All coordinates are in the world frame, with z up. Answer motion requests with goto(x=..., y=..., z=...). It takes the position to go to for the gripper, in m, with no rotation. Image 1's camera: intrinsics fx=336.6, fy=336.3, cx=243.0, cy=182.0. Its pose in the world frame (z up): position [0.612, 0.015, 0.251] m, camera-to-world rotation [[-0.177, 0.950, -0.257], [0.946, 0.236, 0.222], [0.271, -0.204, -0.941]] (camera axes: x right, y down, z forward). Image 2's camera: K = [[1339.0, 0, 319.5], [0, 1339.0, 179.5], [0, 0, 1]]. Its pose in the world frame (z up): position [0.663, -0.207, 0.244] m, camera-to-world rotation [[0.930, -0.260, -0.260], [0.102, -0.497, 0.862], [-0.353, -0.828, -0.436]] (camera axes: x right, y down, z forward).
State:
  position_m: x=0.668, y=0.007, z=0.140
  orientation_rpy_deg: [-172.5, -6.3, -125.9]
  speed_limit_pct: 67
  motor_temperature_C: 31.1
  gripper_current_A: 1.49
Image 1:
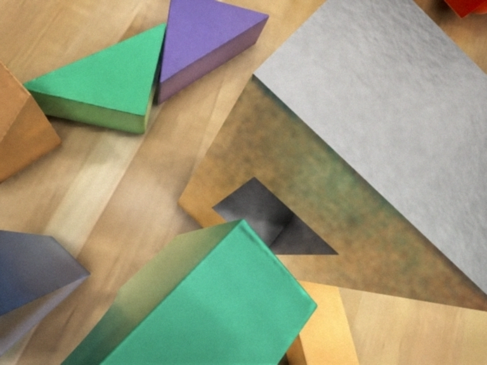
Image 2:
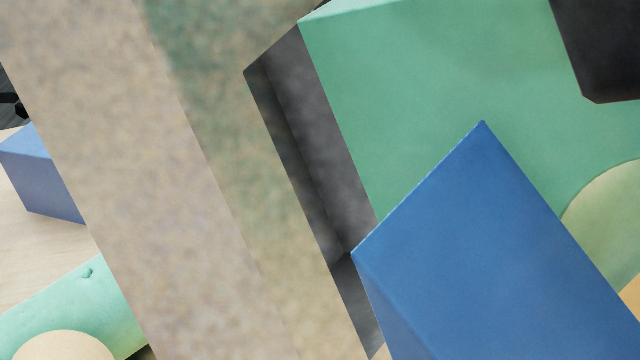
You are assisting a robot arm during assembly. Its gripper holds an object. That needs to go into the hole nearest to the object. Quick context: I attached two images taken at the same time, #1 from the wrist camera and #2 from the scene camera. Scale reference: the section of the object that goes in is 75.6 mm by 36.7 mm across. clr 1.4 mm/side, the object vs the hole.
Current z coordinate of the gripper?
0.140
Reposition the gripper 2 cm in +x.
goto(x=0.688, y=0.007, z=0.140)
